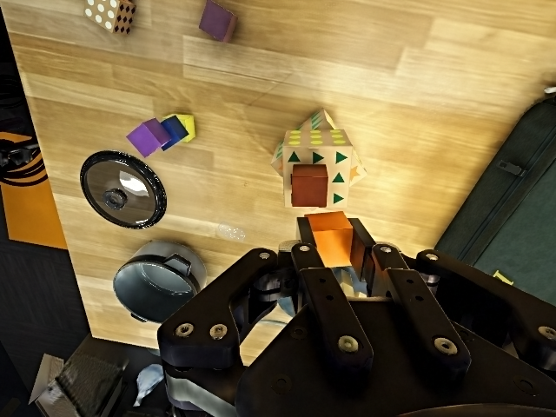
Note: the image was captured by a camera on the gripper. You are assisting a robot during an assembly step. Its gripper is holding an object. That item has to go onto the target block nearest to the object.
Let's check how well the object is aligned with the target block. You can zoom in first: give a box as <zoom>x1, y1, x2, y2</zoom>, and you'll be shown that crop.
<zoom>270, 150, 400, 280</zoom>
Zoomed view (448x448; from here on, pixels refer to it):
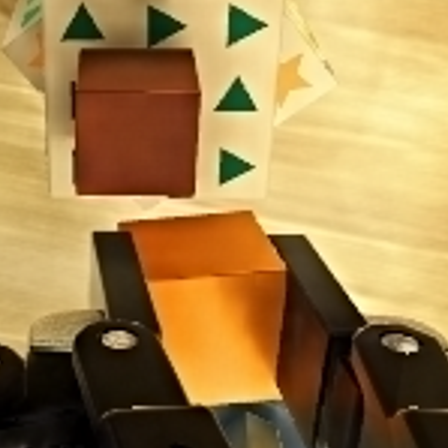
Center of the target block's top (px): (136,145)
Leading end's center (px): (186,274)
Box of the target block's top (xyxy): [74, 90, 202, 198]
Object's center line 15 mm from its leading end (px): (200,312)
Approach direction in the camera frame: [0.09, -0.49, 0.87]
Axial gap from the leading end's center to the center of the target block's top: 24.9 mm
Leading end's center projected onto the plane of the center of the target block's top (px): (180,211)
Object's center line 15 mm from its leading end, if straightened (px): (191,321)
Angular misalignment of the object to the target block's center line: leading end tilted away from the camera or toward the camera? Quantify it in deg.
Away, 6.5°
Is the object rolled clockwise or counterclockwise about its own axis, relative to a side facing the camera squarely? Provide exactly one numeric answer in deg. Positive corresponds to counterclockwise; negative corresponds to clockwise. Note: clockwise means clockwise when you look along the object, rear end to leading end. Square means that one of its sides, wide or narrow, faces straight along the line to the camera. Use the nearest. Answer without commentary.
-16.1
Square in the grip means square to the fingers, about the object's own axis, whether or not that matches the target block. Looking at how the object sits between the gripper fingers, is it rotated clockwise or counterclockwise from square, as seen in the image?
Counterclockwise
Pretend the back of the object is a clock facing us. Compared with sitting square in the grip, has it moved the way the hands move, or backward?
It has moved backward, 6.3°.
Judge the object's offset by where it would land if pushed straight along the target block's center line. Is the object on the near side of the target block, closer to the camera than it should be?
No
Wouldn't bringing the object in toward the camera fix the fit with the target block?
Yes
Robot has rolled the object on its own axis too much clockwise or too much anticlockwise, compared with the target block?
anticlockwise
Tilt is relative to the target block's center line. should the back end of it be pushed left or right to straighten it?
left
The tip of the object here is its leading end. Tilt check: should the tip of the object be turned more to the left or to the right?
right
